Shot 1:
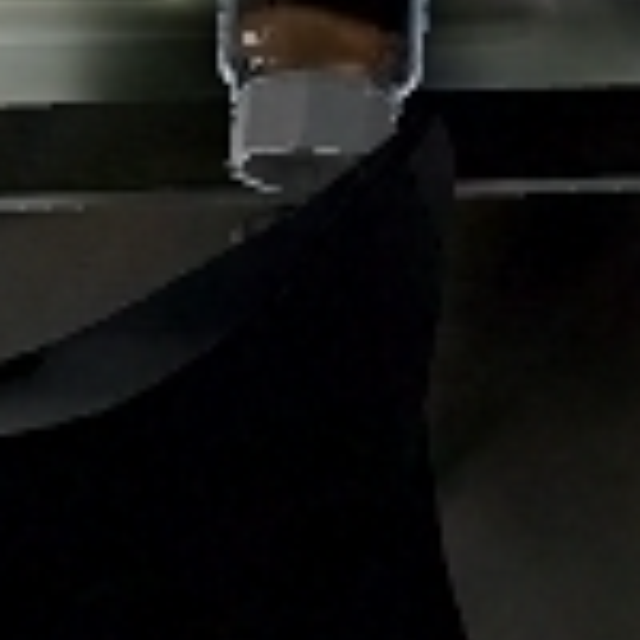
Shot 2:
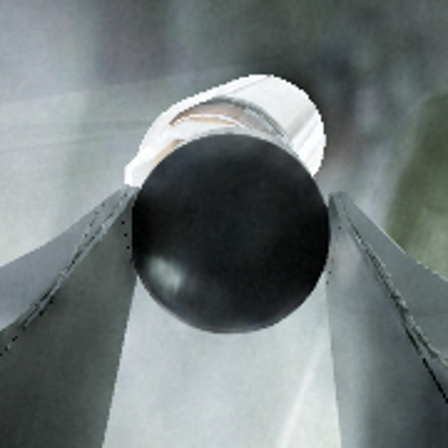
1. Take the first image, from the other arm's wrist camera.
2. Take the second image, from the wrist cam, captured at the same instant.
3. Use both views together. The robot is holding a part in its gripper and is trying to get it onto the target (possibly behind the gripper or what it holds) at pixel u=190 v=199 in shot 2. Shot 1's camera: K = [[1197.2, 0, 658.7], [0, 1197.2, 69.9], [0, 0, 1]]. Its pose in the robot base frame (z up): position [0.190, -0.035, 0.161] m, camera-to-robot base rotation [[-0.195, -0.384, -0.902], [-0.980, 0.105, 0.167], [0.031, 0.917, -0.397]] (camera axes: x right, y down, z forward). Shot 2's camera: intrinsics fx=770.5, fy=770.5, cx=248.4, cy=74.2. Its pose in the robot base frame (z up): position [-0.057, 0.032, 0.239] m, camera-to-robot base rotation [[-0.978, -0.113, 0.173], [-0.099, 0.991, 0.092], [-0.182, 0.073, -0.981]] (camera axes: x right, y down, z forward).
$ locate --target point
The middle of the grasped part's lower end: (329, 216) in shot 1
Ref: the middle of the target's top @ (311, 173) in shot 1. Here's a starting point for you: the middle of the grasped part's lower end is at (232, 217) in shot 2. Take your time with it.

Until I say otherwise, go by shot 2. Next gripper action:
Tilt the part's tail end 10° left and 5° down in the image, pivoting on its leading end. Shift the part 10 mm left and 2 mm up in the image. Then push it straight on.
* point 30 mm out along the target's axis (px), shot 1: (297, 324)
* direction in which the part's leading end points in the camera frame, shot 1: [-0.17, -0.95, 0.26]
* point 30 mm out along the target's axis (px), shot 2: (146, 239)
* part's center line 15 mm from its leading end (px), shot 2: (230, 231)
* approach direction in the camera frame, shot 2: [0.18, -0.07, 0.98]
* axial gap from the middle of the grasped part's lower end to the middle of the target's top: 6 mm
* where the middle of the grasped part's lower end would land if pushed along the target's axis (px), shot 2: (238, 210)
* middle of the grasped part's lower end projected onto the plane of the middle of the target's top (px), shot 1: (331, 189)
